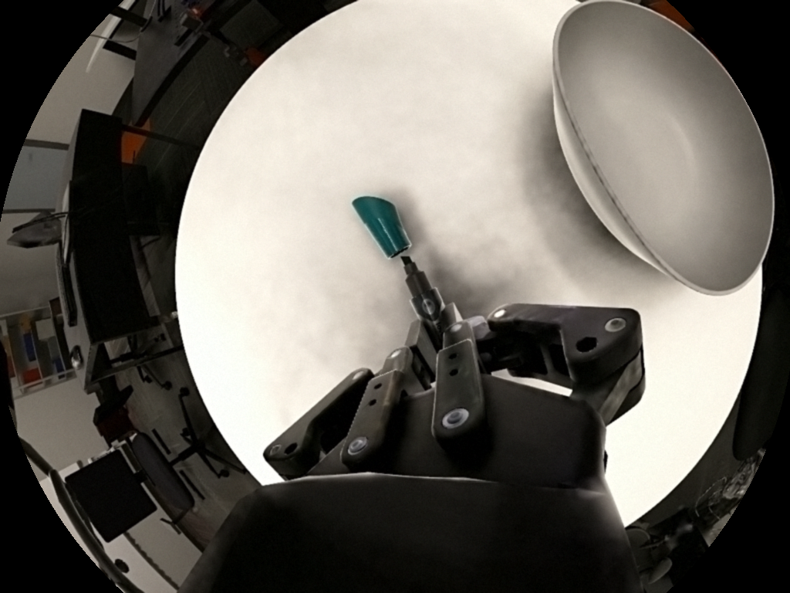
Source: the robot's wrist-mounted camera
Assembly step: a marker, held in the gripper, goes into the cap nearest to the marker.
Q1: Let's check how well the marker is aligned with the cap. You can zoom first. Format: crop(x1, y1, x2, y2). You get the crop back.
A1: crop(360, 220, 460, 320)
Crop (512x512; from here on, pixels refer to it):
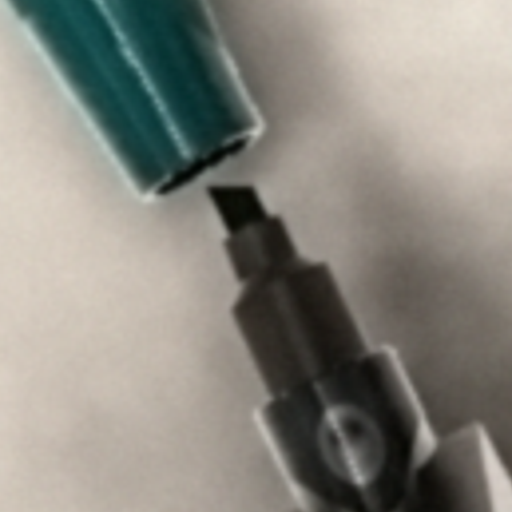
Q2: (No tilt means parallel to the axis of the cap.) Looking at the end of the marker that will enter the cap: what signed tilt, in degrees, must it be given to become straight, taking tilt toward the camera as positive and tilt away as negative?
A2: 6.1°
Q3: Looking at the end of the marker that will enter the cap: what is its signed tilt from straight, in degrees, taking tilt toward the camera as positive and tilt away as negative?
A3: -6.1°
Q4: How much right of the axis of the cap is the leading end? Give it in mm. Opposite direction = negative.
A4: 0.6
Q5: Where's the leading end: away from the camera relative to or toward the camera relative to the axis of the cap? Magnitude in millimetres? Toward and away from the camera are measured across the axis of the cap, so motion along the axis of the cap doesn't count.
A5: Can't tell exactly from this view: somewhere between 16.0 mm toward and 1.0 mm away. A closer look or another angle would help.
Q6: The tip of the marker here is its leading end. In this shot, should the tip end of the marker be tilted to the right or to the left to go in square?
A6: It should be tilted to the left.
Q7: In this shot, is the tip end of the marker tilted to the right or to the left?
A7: It's tilted to the right.
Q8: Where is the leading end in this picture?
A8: [220, 183]
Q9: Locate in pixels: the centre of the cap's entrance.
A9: [203, 165]
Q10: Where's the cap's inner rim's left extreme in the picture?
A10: [151, 196]
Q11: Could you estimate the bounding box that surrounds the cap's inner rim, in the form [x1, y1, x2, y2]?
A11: [151, 133, 254, 196]
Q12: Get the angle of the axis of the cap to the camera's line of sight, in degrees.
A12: 83.4 deg
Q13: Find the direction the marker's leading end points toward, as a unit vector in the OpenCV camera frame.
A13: [-0.42, -0.90, 0.08]
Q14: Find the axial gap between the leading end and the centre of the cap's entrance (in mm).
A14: 3.3 mm
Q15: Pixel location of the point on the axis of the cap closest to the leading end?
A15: [218, 189]
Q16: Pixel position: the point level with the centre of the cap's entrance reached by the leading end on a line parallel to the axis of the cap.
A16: [205, 158]
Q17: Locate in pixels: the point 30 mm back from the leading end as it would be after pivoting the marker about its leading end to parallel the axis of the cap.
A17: [359, 418]
